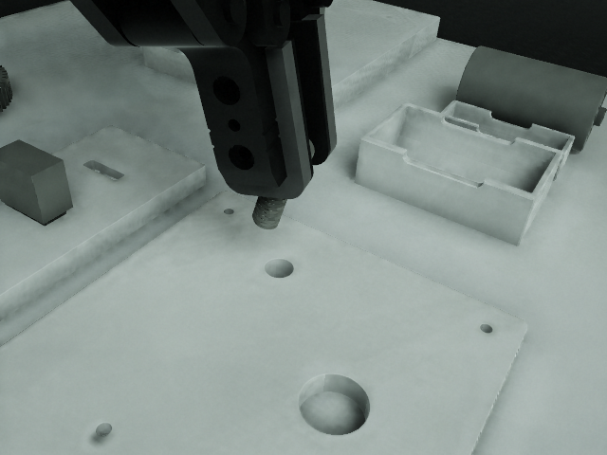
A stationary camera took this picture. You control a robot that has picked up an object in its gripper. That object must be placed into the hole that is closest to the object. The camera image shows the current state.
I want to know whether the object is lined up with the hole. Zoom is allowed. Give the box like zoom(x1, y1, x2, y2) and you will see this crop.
zoom(210, 170, 340, 300)
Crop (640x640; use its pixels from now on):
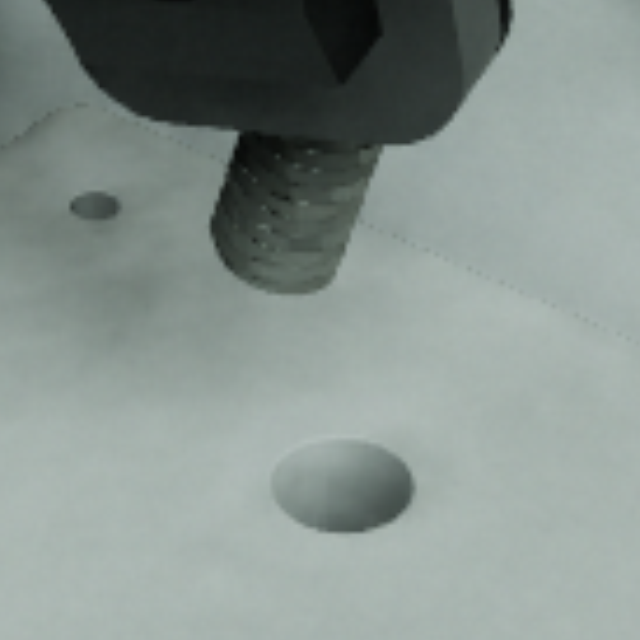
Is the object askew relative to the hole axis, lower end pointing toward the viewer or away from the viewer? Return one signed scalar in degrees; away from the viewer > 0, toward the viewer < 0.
6
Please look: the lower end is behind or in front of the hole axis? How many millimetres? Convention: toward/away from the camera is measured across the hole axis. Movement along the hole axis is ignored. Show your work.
Lower end at (273, 247), hole at (342, 483)
Gap along the axis ≈ 16.7 mm
Pushed straight in, it lands at (267, 465)
Its miss has a component of 15.3 px away from the viewer
Scale that way ≈ 10.8 px/mm
Offset = 15.3 / 10.8 = 1.4 mm
So: 1.4 mm behind
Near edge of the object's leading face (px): (269, 295)
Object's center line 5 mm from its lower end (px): (295, 185)
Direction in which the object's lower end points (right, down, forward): [-0.29, 0.69, 0.66]
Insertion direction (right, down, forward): [-0.06, 0.79, 0.61]
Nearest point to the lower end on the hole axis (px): (353, 265)
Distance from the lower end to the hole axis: 4.8 mm
